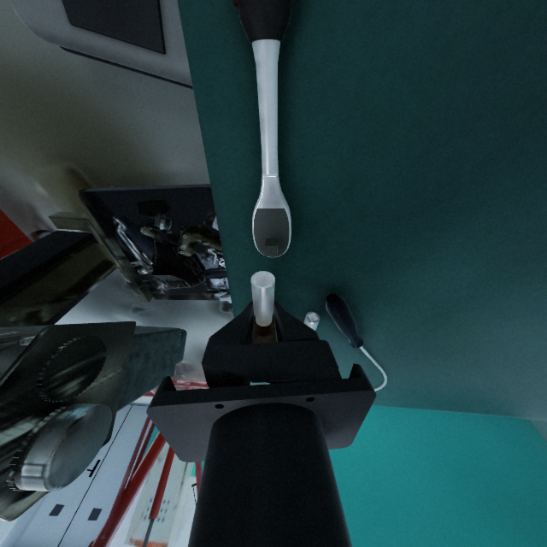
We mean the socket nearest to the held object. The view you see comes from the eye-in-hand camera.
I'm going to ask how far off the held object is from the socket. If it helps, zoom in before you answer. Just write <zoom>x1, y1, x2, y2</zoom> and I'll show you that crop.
<zoom>200, 250, 300, 350</zoom>
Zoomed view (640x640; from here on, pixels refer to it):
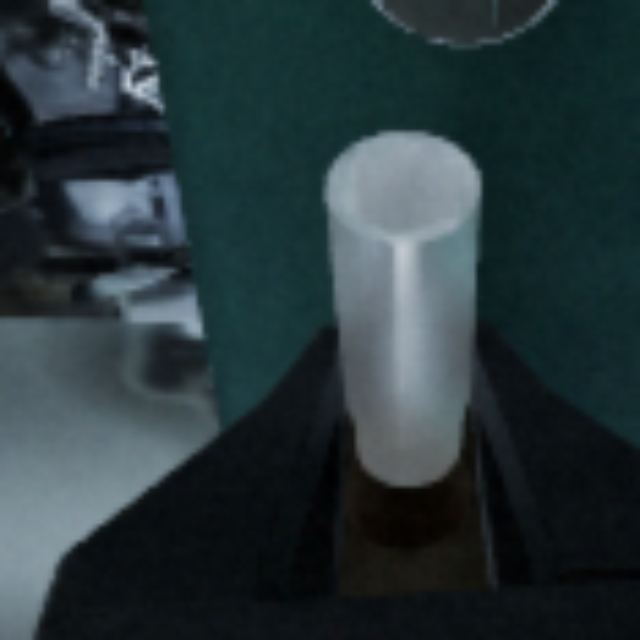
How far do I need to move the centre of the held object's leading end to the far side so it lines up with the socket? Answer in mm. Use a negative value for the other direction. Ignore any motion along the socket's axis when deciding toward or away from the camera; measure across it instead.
-8
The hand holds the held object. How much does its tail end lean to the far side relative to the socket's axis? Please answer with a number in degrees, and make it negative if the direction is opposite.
-2
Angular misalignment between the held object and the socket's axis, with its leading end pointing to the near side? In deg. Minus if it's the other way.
-2
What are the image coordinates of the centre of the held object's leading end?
[409, 442]
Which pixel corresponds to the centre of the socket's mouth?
[407, 489]
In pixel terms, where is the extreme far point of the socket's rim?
[406, 433]
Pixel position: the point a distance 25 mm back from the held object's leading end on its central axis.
[407, 357]
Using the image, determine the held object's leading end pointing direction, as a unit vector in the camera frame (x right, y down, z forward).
[-0.03, 0.71, 0.70]
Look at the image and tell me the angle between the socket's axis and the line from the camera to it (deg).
31°
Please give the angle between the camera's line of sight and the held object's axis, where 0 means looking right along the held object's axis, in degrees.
31°
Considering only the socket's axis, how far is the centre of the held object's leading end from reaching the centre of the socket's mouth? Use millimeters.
1 mm
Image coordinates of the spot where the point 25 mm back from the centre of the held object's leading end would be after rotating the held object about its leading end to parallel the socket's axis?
[407, 352]
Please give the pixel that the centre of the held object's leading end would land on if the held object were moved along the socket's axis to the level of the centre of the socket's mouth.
[409, 446]
